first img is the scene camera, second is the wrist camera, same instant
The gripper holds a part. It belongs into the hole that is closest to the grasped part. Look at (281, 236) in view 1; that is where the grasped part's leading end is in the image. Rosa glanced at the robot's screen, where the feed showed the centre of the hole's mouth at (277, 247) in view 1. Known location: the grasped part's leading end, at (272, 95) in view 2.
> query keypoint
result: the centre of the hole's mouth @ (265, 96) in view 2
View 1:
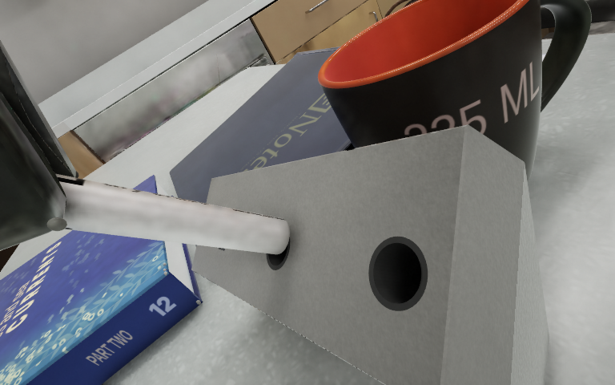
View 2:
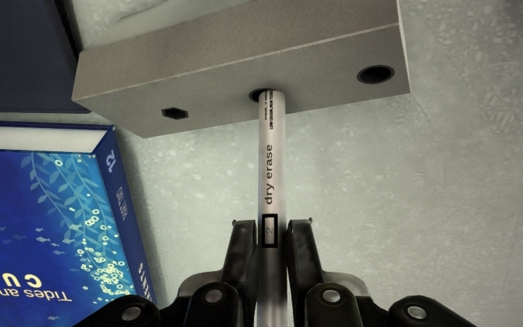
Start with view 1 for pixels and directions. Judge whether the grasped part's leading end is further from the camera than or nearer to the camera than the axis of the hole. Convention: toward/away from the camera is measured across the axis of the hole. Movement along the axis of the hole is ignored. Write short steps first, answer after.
View 1: leading end at (281, 236), hole at (277, 247)
View 2: leading end at (272, 95), hole at (265, 96)
Let g be the gap along the axis, d the offset away from view 1's camera, and s the offset downward in view 1
s ≈ -3.1 mm
In view 1 it looks -0.5 mm out along the axis: 0.86 g + 0.51 d + 0.01 s = -0.5
In view 2 it looks 2.7 mm across the axis (right is positive): -0.91 d + 0.41 s = 2.7
Solving: g = 2.0 mm, d = -4.4 mm
So: Nearer
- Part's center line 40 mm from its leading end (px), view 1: (120, 211)
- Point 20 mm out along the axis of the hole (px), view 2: (264, 142)
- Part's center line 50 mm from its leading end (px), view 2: (272, 223)
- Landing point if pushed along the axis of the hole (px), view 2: (272, 90)
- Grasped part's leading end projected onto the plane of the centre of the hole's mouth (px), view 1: (287, 237)
